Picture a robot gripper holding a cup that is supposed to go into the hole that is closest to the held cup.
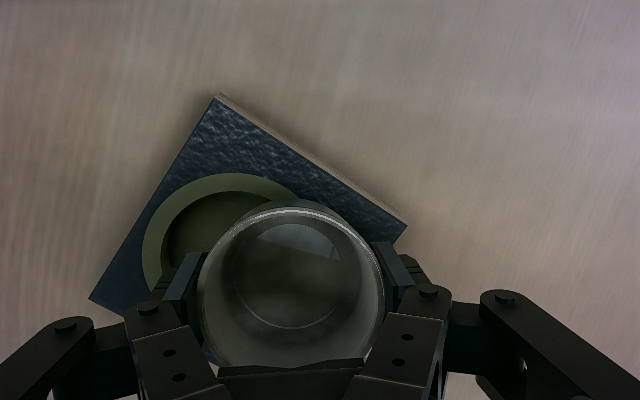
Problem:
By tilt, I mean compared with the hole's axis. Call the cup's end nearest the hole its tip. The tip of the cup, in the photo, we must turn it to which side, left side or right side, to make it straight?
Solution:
left

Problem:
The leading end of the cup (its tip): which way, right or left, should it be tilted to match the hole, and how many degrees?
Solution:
Left, 2°

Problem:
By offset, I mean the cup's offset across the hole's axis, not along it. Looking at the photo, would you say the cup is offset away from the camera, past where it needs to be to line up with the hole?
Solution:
No

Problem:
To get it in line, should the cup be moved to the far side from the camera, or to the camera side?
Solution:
To the far side from the camera, 3.1 mm.

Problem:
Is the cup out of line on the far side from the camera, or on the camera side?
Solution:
On the camera side, 3.1 mm.

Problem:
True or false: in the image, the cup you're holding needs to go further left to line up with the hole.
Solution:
True

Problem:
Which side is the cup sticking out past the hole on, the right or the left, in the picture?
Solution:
right

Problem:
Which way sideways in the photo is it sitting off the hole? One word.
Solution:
right

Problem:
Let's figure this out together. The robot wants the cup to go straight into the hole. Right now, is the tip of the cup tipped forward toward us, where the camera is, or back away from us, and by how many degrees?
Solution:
Back away from us, 12 degrees.

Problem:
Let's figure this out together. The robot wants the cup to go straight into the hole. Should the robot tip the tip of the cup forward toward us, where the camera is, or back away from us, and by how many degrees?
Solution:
Forward toward us, 12 degrees.
